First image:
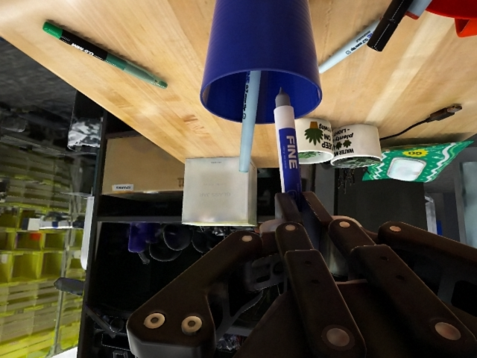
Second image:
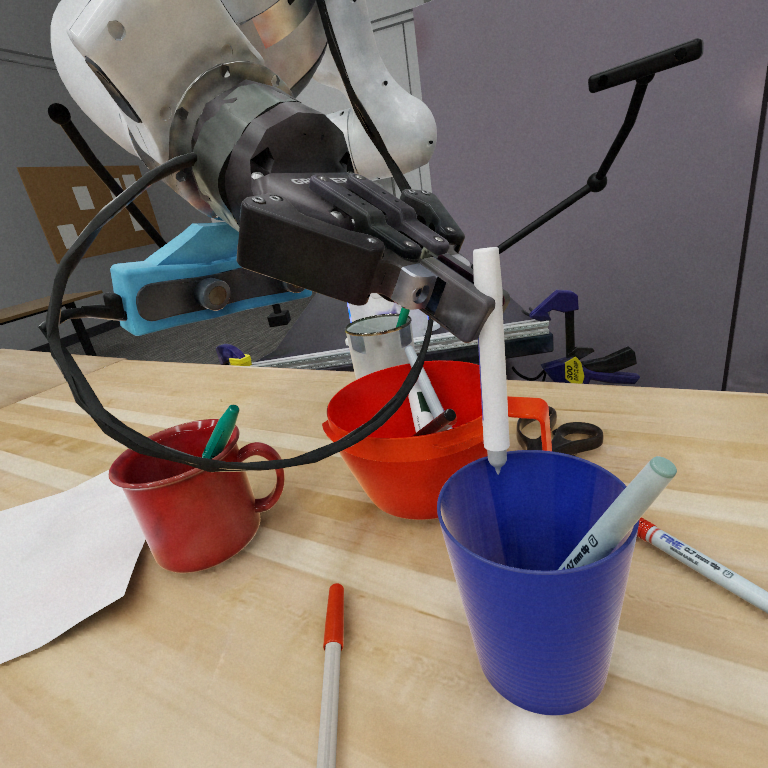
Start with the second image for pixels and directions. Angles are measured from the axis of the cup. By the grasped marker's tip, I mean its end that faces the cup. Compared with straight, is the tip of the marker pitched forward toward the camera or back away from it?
The tip is pitched forward toward the camera.
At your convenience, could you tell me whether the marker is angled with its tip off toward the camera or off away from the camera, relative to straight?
Toward
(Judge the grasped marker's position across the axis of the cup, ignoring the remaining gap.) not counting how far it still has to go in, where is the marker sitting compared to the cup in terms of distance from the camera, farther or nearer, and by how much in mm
farther, 19.8 mm
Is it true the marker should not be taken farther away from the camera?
Yes
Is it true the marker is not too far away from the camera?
No
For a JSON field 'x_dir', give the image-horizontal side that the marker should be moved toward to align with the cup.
right
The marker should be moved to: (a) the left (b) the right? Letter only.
b
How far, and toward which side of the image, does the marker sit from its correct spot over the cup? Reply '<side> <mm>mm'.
left 13.7mm
